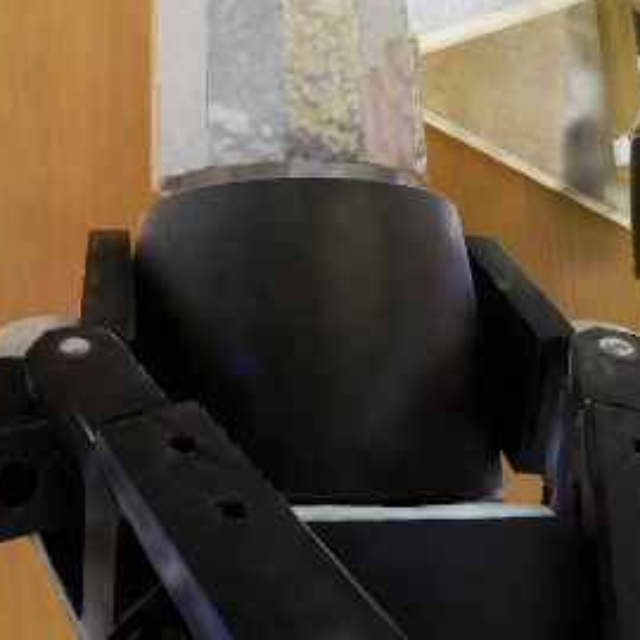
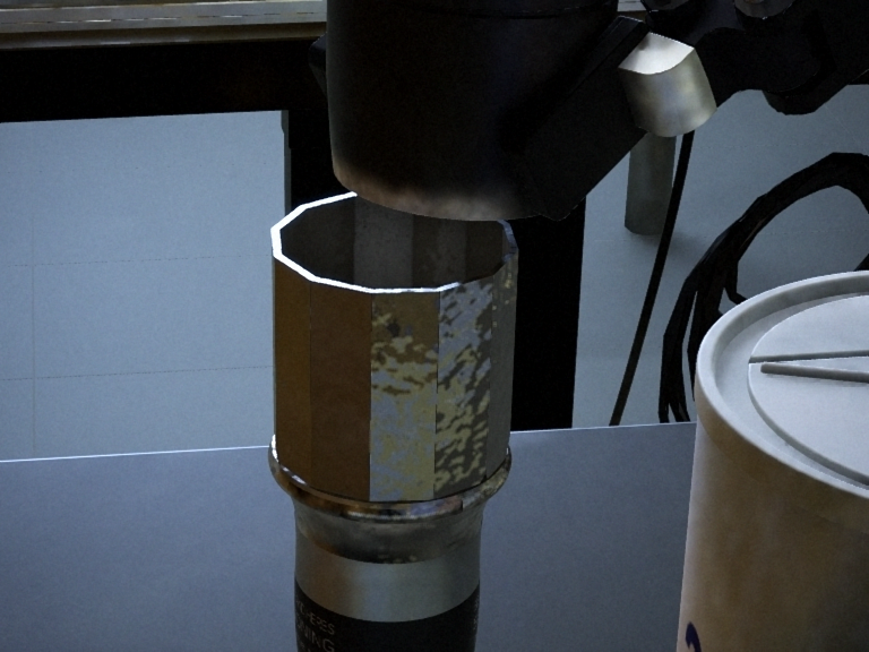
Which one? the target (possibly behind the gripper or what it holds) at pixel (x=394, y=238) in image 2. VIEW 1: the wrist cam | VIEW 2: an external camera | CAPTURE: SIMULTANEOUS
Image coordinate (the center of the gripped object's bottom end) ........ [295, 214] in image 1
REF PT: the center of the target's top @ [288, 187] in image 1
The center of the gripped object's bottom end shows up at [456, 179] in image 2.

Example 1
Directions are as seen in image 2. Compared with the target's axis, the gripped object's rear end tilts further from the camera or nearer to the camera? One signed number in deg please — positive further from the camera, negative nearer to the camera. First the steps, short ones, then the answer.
If it were straight, the gripped object would be seen about 67° from end-on
It's seen about 71° from end-on
Its rear end leans 71 - 67 = 4° further from the camera, so its leading end points nearer to the camera
Final answer: 4
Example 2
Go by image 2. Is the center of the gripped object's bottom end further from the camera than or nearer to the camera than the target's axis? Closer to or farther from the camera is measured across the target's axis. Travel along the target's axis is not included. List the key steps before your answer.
Image 2: leading end at [456, 179], target at [394, 238]
Image 1: leading end at [295, 214], target at [288, 187]
Let g be the gap along the axis, d the offset away from image 2's camera, and s the offset to the right in image 2
s ≈ 12.3 mm
In image 2 it looks 12.5 mm out along the axis: 0.91 g + 0.42 d - 0.01 s = 12.5
In image 1 it looks 1.1 mm across the axis (right is positive): -0.62 d + 0.78 s = 1.1
Solving: g = 7.5 mm, d = 13.7 mm
Final answer: Further
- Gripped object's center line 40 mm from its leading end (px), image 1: [304, 472]
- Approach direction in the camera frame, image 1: [-0.02, -0.97, 0.23]
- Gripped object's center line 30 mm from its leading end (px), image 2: [468, 38]
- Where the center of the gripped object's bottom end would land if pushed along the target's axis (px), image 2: [455, 213]
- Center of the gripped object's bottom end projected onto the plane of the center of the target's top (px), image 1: [293, 168]
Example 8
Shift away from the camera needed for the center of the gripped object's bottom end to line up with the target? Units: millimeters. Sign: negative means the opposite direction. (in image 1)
18.3
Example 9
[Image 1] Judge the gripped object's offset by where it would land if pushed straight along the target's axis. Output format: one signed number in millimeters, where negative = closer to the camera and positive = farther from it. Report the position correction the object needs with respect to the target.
18.3
